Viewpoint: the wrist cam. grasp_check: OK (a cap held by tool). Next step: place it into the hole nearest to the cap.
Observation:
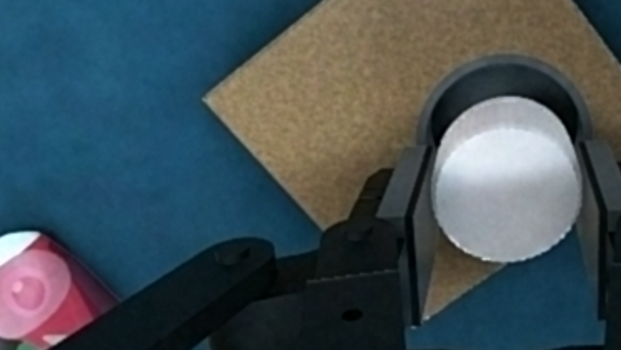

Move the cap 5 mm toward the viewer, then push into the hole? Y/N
Yes. It's already straight, so go ahead.
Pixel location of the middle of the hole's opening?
[504, 139]
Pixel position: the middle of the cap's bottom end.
[505, 160]
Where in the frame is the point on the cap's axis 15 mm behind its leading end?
[506, 186]
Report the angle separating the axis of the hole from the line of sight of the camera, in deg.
20
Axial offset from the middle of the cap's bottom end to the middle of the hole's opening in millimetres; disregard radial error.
1 mm
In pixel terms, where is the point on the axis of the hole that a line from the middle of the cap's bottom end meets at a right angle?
[504, 140]
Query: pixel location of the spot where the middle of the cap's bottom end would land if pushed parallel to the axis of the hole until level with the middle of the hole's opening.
[505, 159]
